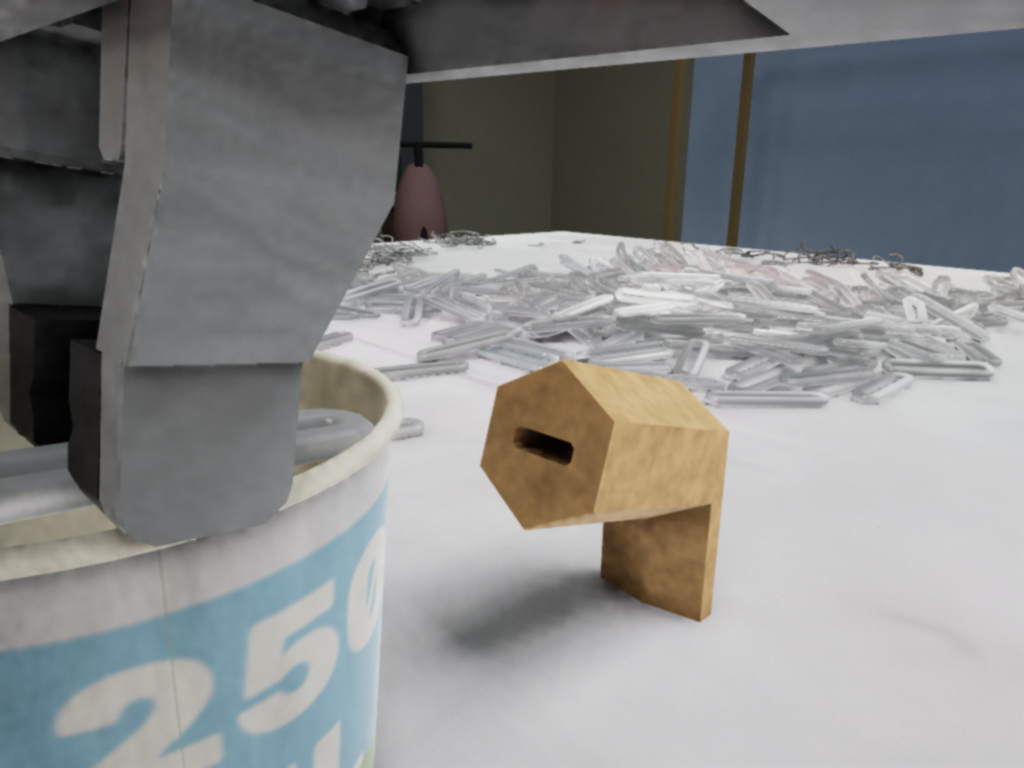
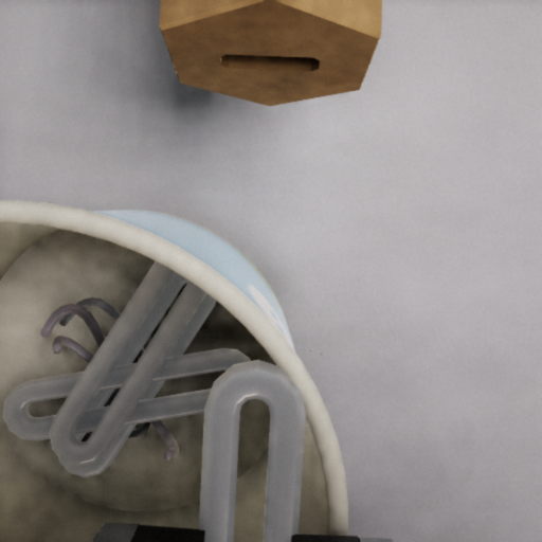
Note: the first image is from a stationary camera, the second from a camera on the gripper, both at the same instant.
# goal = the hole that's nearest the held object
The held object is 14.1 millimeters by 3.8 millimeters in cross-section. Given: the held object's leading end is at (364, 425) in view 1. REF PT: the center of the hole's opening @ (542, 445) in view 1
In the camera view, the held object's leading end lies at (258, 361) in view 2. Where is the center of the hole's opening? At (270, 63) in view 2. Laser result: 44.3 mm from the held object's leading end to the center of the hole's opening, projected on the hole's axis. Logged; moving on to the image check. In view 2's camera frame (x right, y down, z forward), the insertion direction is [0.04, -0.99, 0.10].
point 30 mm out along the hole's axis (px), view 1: (431, 440)
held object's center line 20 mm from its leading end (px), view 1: (237, 446)
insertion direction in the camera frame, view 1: [0.64, 0.09, 0.76]
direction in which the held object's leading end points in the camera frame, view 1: [0.69, -0.10, 0.72]
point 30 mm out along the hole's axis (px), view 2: (262, 261)
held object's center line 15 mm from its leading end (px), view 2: (252, 464)
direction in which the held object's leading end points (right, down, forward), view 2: [0.06, -0.99, -0.10]
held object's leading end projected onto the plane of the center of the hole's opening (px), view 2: (269, 57)
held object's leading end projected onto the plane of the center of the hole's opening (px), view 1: (544, 435)

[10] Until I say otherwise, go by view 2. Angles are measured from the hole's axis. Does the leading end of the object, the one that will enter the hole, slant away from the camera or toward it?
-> toward

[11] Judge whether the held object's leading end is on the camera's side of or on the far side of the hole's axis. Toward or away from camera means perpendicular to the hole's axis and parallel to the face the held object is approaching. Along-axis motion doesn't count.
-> camera's side

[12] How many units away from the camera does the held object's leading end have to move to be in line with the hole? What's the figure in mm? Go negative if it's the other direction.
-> 2.0

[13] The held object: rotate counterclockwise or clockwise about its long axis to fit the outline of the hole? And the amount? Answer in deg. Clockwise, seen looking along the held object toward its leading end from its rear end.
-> 1° clockwise

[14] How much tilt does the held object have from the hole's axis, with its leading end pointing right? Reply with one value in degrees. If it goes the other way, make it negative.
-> 1

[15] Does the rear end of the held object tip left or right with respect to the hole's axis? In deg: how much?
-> 1° left
